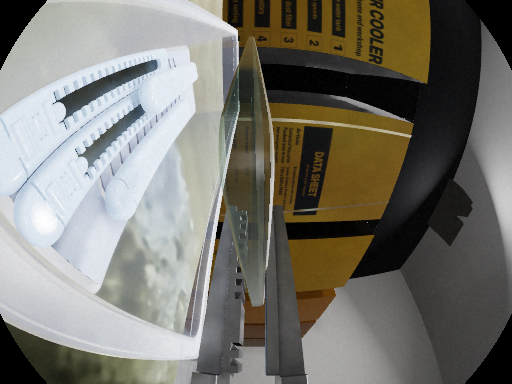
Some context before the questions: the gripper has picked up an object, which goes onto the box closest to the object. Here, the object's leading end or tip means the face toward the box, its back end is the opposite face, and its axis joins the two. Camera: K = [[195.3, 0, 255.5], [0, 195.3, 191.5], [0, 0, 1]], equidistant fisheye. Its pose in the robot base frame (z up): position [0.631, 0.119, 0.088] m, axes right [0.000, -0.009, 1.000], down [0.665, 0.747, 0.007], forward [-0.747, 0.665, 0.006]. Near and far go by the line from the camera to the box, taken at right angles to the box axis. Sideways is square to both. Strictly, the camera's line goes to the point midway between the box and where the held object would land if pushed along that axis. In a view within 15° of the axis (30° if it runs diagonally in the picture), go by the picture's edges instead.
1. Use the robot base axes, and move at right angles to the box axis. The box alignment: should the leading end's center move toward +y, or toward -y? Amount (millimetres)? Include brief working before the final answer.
Move toward the bottom of the picture ≈ -8.5 mm, along [0.27, 0.96, 0.00]
Move away from the viewer ≈ -28.7 mm, along [-0.96, 0.27, 0.00]
y: -8.5 × 0.96 + -28.7 × 0.27 = -15.9 mm
=> -y, 15.9 mm

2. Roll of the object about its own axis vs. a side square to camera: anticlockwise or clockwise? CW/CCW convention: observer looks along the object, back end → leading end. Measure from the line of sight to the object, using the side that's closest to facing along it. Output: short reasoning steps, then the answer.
Across its leading end, its midline runs from (246, 42) to (251, 160)
Square to the camera, that would run from (247, 46) to (251, 171)
So it's rolled about 23° anticlockwise
=> anticlockwise

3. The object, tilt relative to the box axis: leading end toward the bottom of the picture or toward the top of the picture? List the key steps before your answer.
Leading end at (248, 108)
10 mm back along its center line: (260, 108)
If it were straight, that would be at (260, 108)
The difference has a component of 0.4 px toward the top of the picture
At about 1.12 px/mm, that's 0.4 / 1.12 = 0.4 mm
Its back end leans asin(0.4 / 10) = 2° that way, so its leading end points toward the bottom of the picture
=> down

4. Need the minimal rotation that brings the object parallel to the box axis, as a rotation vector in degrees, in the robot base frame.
[-2, 1, 0]

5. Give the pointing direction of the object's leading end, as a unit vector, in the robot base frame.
[0.01, 0.03, -1.00]

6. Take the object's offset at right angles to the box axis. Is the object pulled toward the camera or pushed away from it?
pushed

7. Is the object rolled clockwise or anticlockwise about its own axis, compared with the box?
anticlockwise
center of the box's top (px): (222, 98)
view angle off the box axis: 81°
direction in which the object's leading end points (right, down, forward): [-1.00, 0.03, 0.00]

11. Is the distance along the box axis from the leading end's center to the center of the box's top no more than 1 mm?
no
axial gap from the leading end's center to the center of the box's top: 17.9 mm
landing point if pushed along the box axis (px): (228, 109)
